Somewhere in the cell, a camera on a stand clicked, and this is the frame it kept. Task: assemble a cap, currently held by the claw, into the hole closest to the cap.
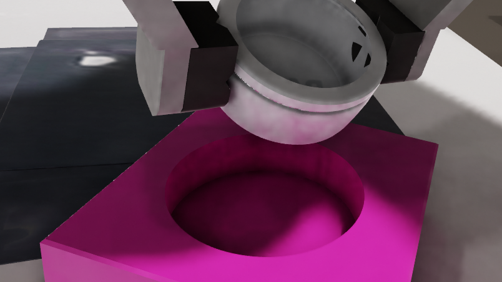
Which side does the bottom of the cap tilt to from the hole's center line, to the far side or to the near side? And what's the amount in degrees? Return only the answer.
Far side, 23 deg
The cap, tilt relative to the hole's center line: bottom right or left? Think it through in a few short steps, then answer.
Bottom at [281, 83]
10 mm back along its center line: [294, 57]
If it were straight, that would be at [284, 45]
The difference has a component of 10.2 px right
At about 4.23 px/mm, that's 10.2 / 4.23 = 2.4 mm
Its tail end leans asin(2.4 / 10) = 14° that way, so its bottom points left
Answer: Left
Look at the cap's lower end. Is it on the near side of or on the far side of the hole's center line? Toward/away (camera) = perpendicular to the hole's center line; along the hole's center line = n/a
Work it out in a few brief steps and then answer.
Bottom at [281, 83], hole at [267, 185]
Gap along the axis ≈ 14.0 mm
Pushed straight in, it lands at [277, 131]
Its miss has a component of 53.4 px to the far side
Scale that way ≈ 2.37 px/mm
Offset = 53.4 / 2.37 = 22.5 mm
Answer: Far side
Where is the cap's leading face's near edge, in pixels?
[268, 144]
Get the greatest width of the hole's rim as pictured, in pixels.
200 px
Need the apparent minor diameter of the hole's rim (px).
123 px
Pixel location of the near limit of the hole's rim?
[261, 256]
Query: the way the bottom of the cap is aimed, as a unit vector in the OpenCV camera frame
[-0.38, 0.64, 0.67]
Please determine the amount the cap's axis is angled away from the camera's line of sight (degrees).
43 deg
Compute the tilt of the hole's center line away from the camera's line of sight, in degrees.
53 deg
